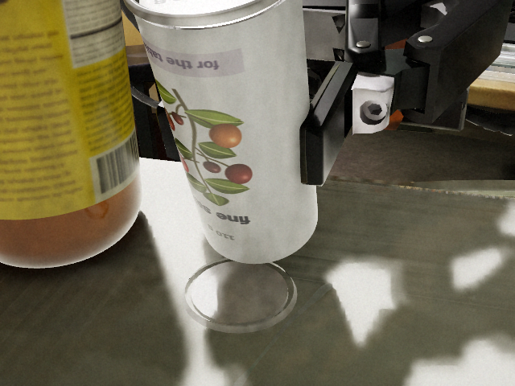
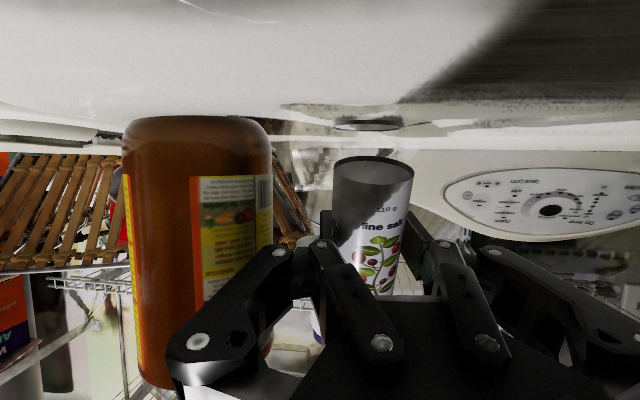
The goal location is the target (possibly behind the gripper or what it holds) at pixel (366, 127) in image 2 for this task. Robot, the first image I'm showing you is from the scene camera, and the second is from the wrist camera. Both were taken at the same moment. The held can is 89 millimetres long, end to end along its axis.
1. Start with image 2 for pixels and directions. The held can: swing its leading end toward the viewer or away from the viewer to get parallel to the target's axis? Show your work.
If it were straight, the held can would be seen about 91° from end-on
It's seen about 110° from end-on
Its back end leans 110 - 91 = 19° away from the viewer, so its leading end points toward the viewer
Answer: away
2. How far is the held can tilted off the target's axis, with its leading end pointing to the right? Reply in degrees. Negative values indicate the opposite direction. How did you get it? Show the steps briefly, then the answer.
Leading end at (373,168)
50 mm back along its center line: (364,248)
If it were straight, that would be at (369,263)
The difference has a component of 5.1 px to the left
At about 1.82 px/mm, that's 5.1 / 1.82 = 2.8 mm
Its back end leans asin(2.8 / 50) = 3° that way, so its leading end points to the right
Answer: 3
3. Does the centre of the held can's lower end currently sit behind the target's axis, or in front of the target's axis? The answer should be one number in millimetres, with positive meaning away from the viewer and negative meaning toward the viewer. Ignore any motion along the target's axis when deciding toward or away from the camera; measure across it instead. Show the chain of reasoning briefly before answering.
Image 2: leading end at (373,168), target at (366,127)
Image 1: leading end at (260,216), target at (239,288)
Let g be the gap along the axis, d the offset away from image 2's camera, and s the offset to the right in image 2
s ≈ 4.7 mm
In image 2 it looks 20.1 mm out along the axis: 0.99 g + 0.11 d = 20.1
In image 1 it looks 24.6 mm out along the axis: 0.78 g - 0.61 d - 0.16 s = 24.6
Solving: g = 21.8 mm, d = -13.7 mm
Answer: -13.7
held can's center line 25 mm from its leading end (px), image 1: (250,165)
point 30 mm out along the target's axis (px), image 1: (237,215)
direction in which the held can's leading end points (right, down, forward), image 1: [0.13, 0.68, 0.73]
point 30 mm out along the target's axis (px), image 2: (363,182)
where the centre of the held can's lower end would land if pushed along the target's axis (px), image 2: (375,124)
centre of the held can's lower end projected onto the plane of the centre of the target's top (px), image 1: (260,266)
